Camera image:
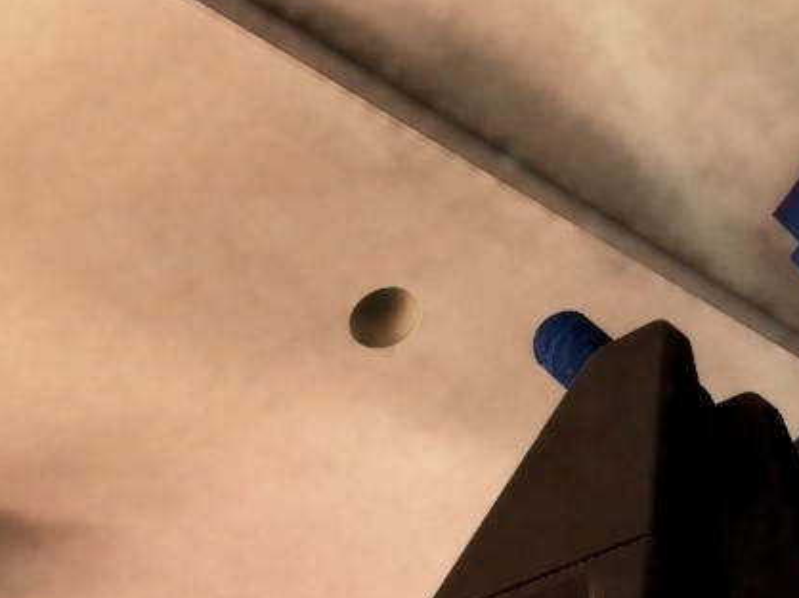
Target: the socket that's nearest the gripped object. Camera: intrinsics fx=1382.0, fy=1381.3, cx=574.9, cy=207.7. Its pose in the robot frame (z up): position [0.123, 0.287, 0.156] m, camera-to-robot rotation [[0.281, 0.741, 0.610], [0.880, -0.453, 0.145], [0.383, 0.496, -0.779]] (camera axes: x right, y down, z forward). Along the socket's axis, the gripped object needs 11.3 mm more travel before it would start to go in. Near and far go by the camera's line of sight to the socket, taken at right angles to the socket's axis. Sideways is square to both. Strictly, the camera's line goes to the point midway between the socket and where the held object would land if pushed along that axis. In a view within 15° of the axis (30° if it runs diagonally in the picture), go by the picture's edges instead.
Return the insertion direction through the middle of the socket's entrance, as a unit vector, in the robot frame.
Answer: [0.00, 0.00, -1.00]
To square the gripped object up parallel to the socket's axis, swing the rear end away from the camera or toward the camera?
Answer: away
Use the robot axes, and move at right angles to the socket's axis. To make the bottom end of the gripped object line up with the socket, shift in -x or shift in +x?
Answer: -x
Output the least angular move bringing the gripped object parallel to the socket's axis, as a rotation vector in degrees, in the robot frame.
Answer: [6, 12, 0]
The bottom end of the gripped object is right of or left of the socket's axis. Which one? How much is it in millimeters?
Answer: 17.5 mm right
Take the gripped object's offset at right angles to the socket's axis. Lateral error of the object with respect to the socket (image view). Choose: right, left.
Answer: Right
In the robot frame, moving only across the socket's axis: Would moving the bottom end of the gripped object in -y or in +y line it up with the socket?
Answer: -y
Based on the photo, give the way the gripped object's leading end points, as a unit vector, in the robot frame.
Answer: [0.21, -0.11, -0.97]
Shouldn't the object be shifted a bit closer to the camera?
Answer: Yes
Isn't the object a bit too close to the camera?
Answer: No
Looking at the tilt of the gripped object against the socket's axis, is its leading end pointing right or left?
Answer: left
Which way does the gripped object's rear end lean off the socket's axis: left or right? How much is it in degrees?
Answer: 7° right
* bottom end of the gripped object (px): (561, 339)
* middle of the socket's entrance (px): (385, 318)
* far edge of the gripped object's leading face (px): (576, 364)
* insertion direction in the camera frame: [-0.38, -0.50, 0.78]
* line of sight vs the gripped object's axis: 32°
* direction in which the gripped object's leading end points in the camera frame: [-0.41, -0.28, 0.87]
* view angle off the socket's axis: 39°
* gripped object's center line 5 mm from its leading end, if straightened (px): (577, 363)
